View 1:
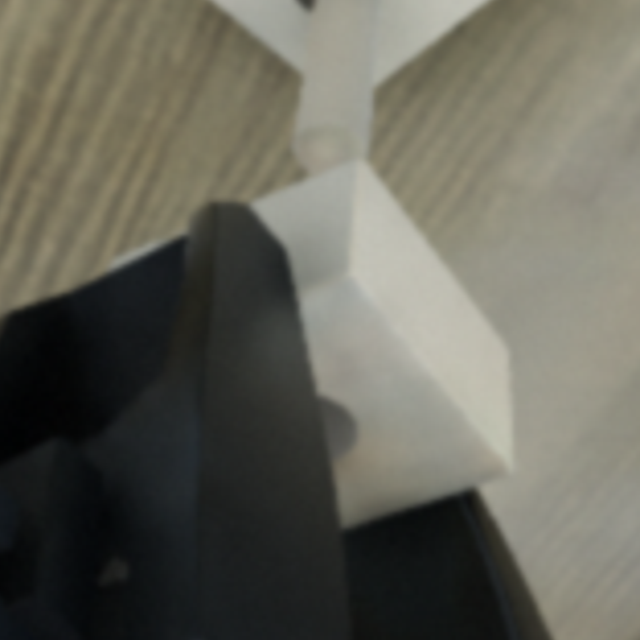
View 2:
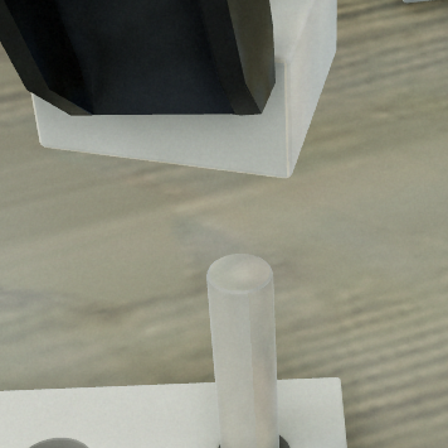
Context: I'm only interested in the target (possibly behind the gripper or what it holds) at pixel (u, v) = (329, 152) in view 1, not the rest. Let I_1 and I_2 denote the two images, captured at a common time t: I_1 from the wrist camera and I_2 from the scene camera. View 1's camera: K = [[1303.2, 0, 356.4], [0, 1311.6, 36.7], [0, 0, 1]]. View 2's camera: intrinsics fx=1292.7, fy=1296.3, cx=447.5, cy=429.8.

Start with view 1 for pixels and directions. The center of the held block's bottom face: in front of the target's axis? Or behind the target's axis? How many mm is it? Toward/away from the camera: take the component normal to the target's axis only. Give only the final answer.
In front, 5 mm
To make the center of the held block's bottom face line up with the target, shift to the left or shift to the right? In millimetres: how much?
0 mm
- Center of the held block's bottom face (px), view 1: (314, 305)
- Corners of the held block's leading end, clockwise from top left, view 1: (107, 258), (360, 150), (514, 350), (276, 433)
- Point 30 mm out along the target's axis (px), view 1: (307, 346)
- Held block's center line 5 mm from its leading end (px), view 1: (310, 343)
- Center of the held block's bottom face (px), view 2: (197, 97)
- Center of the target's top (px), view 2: (240, 271)
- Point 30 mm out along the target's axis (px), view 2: (228, 76)
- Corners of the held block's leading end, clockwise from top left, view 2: (116, 25), (337, 51), (291, 181), (37, 151)
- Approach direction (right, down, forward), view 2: [-0.07, 0.71, 0.70]
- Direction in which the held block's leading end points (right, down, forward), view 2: [-0.07, 0.71, 0.70]
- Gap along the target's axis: 29 mm
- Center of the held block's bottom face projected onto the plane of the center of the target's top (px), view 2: (212, 284)
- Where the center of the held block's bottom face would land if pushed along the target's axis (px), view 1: (335, 121)
